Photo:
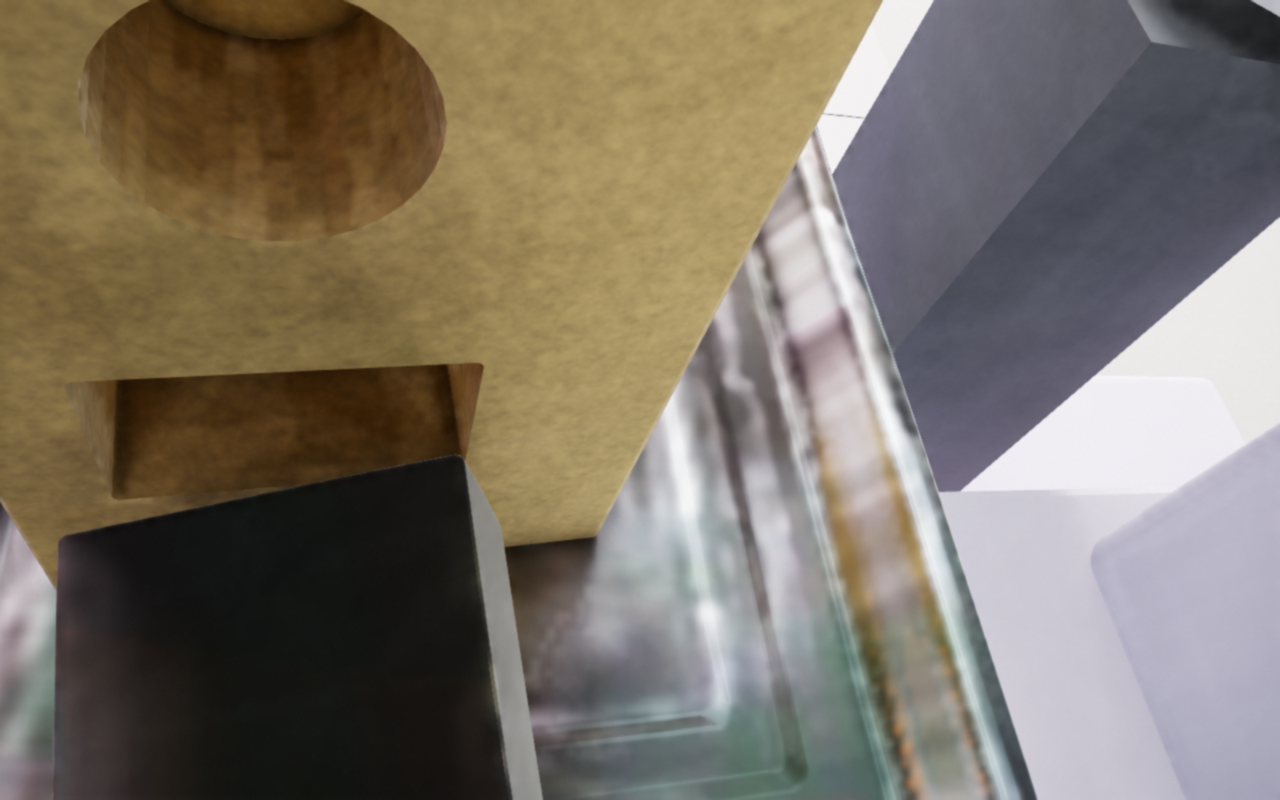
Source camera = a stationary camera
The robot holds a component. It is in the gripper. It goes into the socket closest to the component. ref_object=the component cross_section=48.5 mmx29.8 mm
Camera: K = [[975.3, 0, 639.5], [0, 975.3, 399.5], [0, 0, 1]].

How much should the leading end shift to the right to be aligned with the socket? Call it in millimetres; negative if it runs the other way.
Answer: -0.5
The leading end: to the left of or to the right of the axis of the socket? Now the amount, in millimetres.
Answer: right, 0.5 mm
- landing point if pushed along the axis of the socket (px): [298, 439]
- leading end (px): [303, 526]
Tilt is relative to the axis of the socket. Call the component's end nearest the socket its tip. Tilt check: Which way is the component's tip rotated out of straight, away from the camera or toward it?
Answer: The tip is rotated 4° toward the camera.
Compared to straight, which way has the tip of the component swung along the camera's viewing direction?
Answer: Toward the camera
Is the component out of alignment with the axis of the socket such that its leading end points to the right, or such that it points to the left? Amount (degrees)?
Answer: left, 1°
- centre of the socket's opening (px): [293, 433]
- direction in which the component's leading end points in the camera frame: [-0.22, -0.88, 0.41]
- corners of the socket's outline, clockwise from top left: [62, 382], [487, 362], [462, 470], [111, 500]
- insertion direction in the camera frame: [-0.22, -0.85, 0.48]
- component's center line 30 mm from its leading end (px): [323, 761]
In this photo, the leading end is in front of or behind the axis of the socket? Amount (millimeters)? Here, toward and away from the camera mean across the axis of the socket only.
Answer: behind, 1.7 mm
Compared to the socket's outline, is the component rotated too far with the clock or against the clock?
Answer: against
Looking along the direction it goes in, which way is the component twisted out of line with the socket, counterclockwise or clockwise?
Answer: It's twisted 17° counterclockwise out of line.
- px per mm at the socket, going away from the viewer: 3.6
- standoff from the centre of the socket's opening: 13.3 mm
